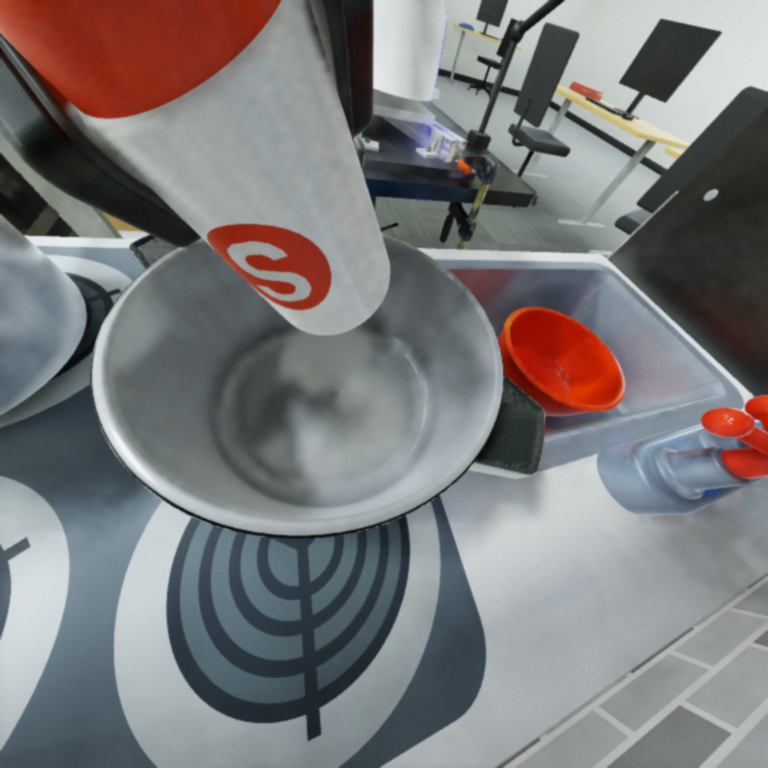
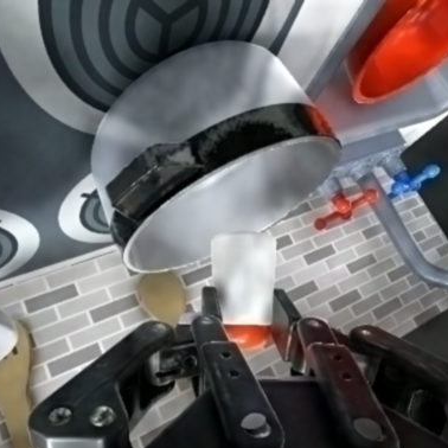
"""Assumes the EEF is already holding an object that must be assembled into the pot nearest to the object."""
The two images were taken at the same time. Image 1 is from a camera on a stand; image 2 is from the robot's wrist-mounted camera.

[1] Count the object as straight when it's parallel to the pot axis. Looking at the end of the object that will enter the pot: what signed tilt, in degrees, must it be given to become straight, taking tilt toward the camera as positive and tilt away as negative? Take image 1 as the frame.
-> 15°

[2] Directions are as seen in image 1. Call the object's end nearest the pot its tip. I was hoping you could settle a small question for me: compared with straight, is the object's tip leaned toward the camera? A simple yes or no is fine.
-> No

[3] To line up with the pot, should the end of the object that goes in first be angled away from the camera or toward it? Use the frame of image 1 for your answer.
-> toward

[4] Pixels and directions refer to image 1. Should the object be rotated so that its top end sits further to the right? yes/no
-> yes

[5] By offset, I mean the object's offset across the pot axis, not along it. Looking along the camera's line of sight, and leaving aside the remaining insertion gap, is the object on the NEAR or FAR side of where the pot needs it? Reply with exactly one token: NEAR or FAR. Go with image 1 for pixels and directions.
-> FAR

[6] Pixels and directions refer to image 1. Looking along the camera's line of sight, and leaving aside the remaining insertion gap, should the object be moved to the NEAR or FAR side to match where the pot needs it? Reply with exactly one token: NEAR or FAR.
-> NEAR
